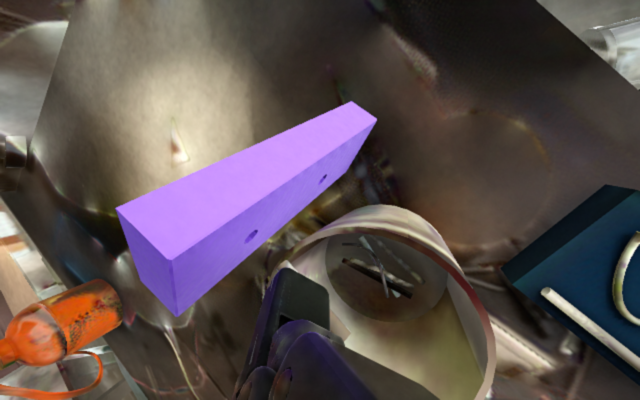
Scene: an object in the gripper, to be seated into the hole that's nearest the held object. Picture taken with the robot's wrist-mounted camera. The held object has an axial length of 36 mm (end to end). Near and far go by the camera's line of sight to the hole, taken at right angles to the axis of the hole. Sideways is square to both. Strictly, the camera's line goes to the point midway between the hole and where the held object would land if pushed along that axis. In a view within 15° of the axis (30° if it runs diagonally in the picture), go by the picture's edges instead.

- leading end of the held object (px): (281, 264)
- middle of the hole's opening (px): (251, 236)
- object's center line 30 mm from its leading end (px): (333, 324)
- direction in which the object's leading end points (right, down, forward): [-0.69, -0.67, 0.29]
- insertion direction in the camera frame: [-0.77, -0.62, 0.17]
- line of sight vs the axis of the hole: 74°
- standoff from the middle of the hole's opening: 16.9 mm

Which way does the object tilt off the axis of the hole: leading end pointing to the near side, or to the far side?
far side

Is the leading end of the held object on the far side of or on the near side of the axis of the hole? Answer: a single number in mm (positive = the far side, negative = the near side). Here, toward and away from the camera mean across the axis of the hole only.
+1.8

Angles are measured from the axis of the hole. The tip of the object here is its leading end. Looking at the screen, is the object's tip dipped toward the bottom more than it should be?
No

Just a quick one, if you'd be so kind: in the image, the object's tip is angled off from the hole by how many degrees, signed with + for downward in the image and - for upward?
-7°
